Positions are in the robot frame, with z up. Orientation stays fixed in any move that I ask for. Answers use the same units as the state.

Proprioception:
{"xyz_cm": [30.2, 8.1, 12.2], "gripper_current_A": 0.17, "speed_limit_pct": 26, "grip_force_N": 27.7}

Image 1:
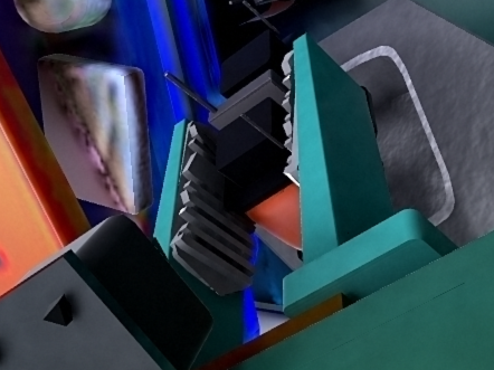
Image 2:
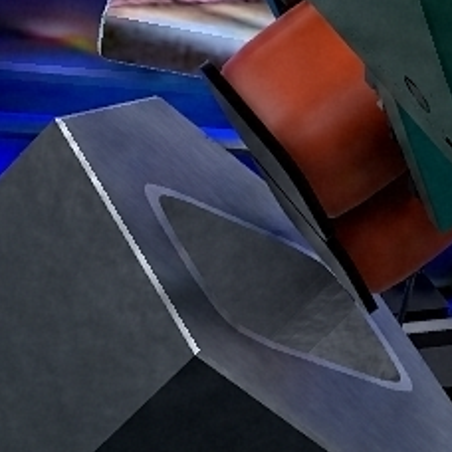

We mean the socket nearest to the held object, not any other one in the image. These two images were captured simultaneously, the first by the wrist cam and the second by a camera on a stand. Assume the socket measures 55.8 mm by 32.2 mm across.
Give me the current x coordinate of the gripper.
30.2
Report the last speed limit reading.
26%
